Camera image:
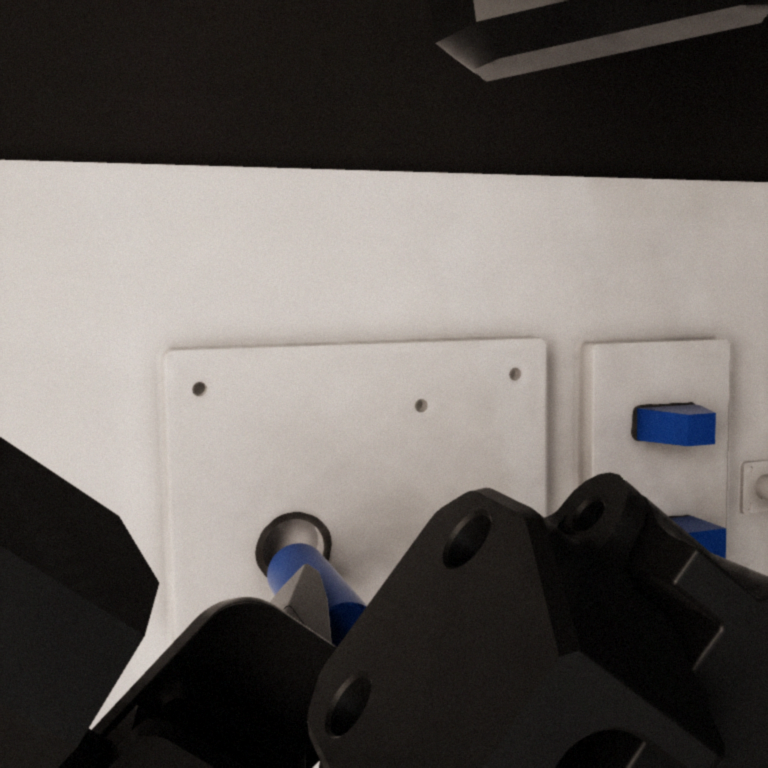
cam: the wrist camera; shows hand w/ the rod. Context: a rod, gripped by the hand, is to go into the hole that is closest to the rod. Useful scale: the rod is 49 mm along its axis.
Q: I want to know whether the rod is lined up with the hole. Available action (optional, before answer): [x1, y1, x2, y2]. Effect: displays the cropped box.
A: [190, 480, 400, 690]
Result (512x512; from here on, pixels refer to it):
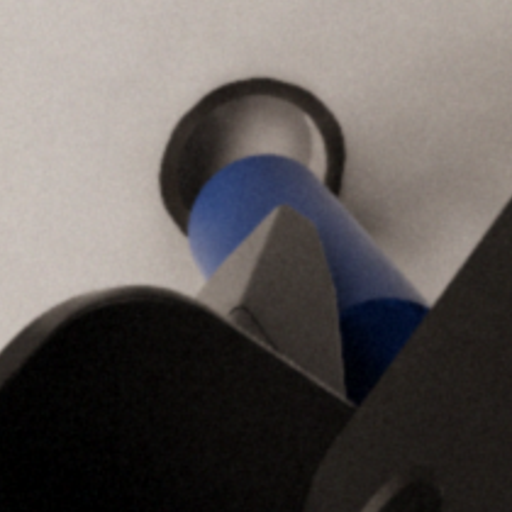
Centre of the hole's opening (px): (253, 170)
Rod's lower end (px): (260, 225)
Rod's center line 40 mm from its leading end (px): (354, 353)
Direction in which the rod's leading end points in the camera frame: [-0.31, -0.09, 0.95]
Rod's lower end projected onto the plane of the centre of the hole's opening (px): (247, 207)
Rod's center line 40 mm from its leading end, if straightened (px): (355, 354)

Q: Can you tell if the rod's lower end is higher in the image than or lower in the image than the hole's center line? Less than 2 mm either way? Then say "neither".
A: Lower

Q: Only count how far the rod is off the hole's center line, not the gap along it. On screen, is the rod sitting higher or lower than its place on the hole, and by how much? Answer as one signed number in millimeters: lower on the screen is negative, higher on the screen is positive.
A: -4.2 mm
